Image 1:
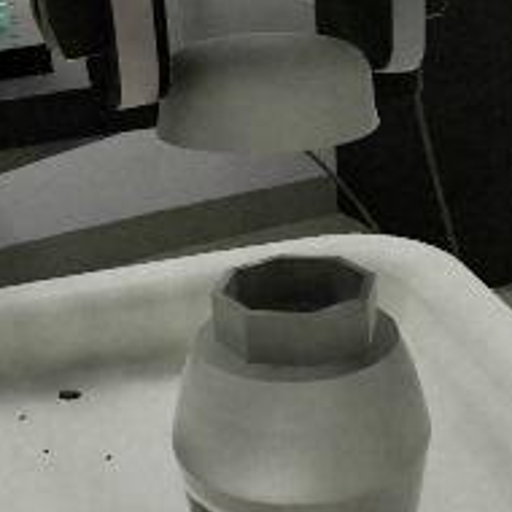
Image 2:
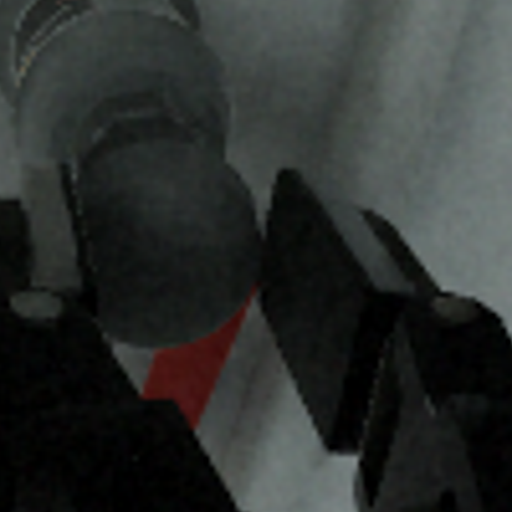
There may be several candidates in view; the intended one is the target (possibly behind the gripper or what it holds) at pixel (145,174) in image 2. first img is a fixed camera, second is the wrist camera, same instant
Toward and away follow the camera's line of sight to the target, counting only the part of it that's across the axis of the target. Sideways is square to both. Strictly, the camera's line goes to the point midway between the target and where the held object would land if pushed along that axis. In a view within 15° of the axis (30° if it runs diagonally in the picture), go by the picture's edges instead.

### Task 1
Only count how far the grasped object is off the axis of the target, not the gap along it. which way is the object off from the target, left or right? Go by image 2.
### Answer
left
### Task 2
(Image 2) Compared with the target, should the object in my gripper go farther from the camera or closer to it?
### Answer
It should go farther from the camera.
